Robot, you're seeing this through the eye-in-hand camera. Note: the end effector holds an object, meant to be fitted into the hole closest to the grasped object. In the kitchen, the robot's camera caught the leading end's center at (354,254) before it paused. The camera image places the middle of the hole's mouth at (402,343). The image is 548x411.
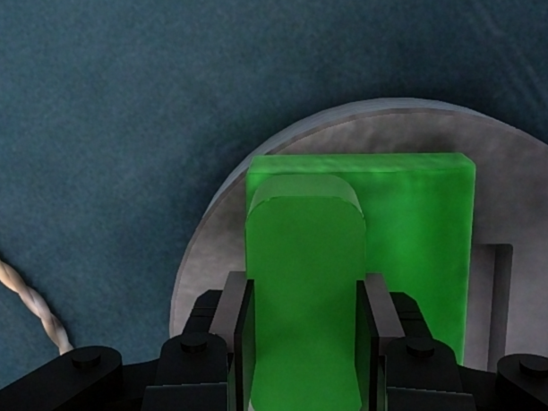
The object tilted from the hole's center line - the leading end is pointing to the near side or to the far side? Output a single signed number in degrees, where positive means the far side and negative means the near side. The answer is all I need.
0
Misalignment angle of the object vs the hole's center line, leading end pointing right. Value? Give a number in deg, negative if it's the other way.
0
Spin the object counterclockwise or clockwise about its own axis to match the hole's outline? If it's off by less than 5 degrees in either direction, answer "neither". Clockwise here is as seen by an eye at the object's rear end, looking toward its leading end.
neither
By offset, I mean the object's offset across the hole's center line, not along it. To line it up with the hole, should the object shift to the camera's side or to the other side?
the other side
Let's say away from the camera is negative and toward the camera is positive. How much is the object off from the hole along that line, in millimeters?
+35.0 mm
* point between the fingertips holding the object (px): (304,319)
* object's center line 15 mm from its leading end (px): (359,272)
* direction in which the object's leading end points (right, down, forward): [0.06, -0.25, 0.97]
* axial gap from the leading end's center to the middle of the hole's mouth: 0.19 cm
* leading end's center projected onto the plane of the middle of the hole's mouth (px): (354,252)
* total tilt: 0 degrees
